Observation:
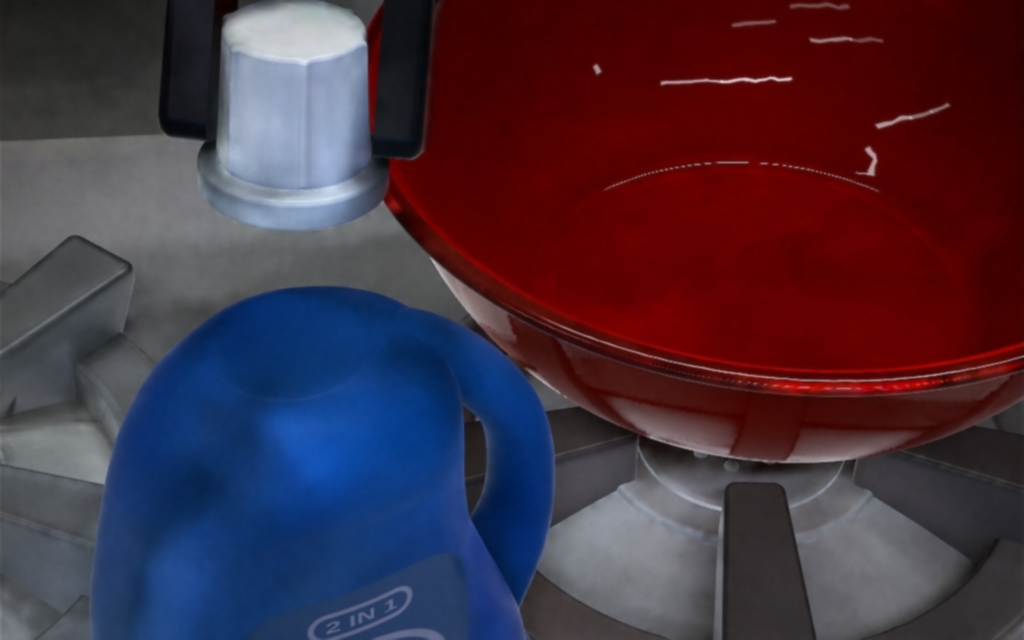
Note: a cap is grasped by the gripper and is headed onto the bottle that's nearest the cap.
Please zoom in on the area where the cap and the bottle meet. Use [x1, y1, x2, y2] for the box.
[0, 0, 630, 630]
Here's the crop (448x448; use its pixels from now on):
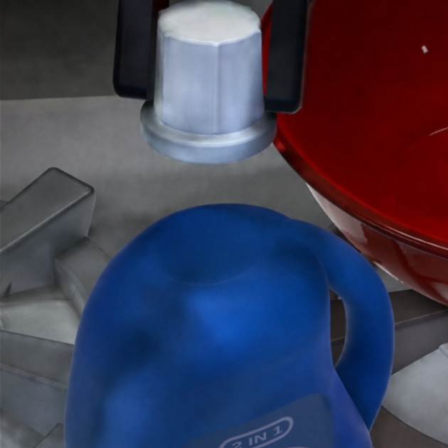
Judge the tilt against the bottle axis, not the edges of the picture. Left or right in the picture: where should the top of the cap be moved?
Left
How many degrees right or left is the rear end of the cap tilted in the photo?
2.7° right.
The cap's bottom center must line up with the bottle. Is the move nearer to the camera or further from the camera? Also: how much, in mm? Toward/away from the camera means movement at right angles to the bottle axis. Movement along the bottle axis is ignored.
Nearer, 5.1 mm
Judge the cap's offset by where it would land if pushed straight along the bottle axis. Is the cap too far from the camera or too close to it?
Too far from the camera, by 5.1 mm.
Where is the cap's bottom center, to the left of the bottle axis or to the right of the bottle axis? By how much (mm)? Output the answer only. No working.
Right, 1.4 mm
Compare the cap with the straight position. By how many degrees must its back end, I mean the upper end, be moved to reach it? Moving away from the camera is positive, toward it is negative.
-8.6°
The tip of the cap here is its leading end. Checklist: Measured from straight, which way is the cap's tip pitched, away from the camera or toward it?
The tip is pitched 8.6° toward the camera.
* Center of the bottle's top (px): [207, 244]
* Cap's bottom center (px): [208, 131]
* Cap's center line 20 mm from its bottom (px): [209, 37]
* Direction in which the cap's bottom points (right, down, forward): [-0.05, 0.84, 0.54]
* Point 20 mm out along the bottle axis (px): [203, 167]
